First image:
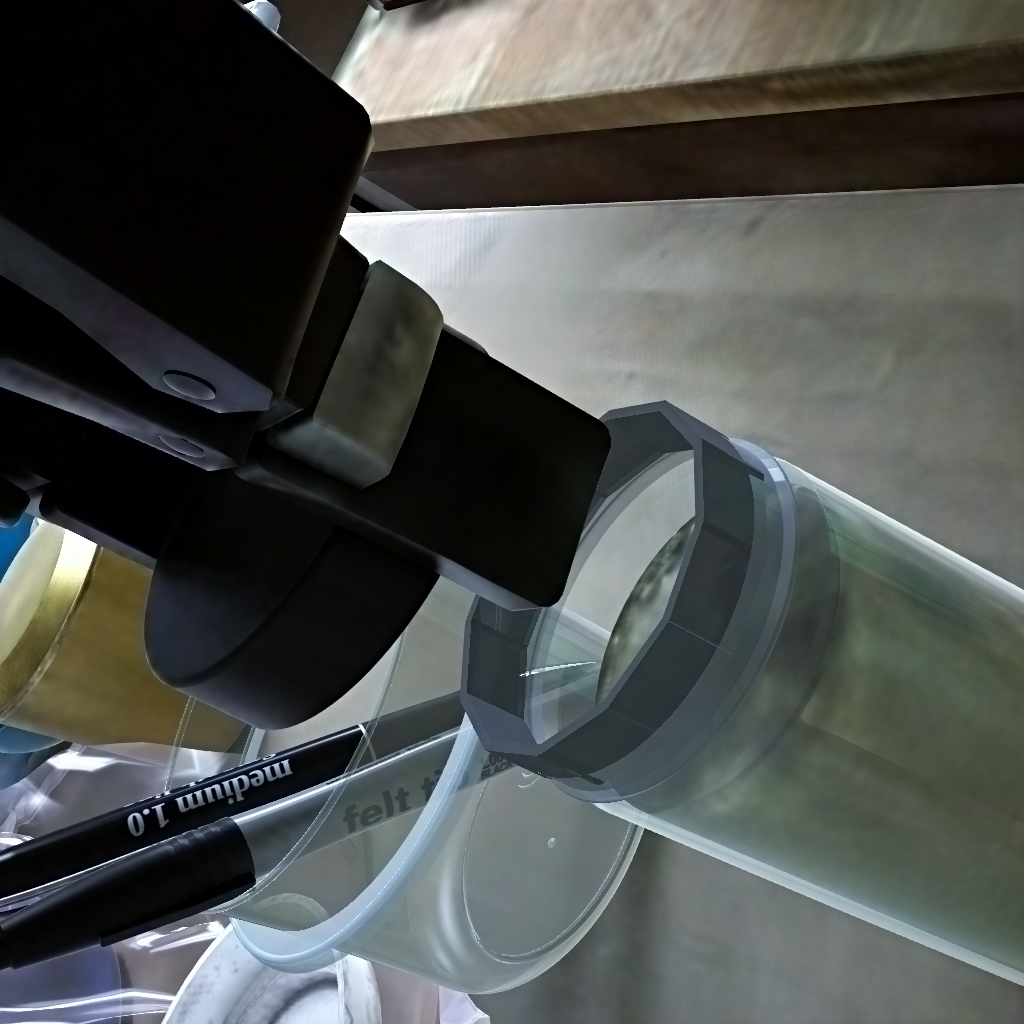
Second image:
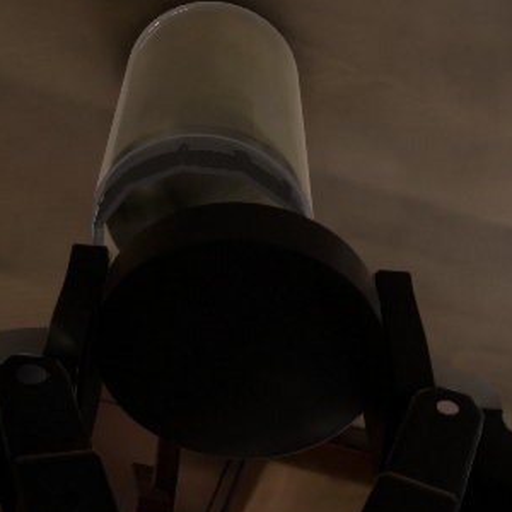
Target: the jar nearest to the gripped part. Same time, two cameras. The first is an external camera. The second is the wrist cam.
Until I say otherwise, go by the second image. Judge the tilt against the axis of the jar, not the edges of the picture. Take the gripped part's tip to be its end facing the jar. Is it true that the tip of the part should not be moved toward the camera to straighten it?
Yes

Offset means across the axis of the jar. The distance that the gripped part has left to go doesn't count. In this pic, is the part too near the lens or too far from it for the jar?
Too near

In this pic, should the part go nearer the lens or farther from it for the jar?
Farther

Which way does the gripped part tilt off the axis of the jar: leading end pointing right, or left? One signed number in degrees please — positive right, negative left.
0

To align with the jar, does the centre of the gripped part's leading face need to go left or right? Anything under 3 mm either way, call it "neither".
Left

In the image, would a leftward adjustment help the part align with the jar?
Yes
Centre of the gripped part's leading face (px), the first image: x=361, y=530
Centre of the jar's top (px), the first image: x=575, y=574
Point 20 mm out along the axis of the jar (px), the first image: x=438, y=502
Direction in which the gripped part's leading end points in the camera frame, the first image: [0.78, 0.46, 0.43]
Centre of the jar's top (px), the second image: x=199, y=263
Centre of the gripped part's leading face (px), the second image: x=240, y=315
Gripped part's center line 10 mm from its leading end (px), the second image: x=239, y=350
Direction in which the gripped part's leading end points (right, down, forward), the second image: [0.03, -0.59, 0.80]
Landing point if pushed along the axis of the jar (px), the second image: x=243, y=249
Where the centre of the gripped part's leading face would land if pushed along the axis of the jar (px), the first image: x=523, y=612

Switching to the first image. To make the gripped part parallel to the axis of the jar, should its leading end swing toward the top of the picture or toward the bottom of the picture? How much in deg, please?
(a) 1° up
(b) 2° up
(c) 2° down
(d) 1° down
b

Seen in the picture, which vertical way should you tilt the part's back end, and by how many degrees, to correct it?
Down, 2°

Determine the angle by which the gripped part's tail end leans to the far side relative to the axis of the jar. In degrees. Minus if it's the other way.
1
